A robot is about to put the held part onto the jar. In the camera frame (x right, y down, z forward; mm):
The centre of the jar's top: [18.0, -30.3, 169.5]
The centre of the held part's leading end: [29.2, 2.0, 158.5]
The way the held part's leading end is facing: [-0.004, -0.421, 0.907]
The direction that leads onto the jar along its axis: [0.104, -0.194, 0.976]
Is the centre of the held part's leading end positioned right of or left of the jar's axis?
Right

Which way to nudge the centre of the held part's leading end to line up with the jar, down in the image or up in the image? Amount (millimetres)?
Up, 29.6 mm

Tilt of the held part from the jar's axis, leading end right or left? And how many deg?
Left, 6°

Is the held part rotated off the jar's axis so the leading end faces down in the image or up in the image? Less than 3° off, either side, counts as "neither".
Up
